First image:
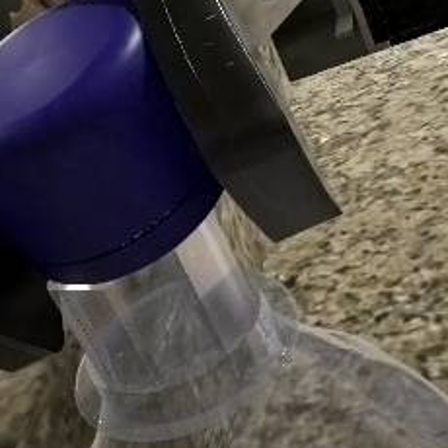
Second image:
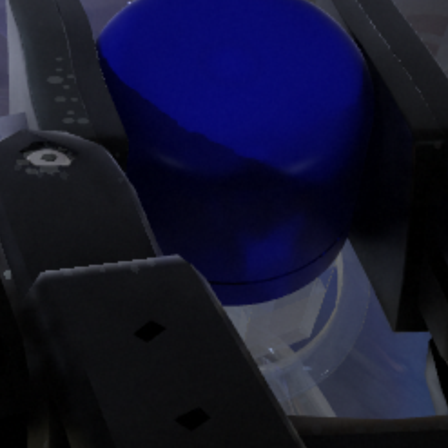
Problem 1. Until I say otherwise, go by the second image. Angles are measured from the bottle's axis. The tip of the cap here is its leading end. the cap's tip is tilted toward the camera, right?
yes

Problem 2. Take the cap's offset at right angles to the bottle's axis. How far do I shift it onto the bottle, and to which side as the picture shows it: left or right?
3.3 mm to the right
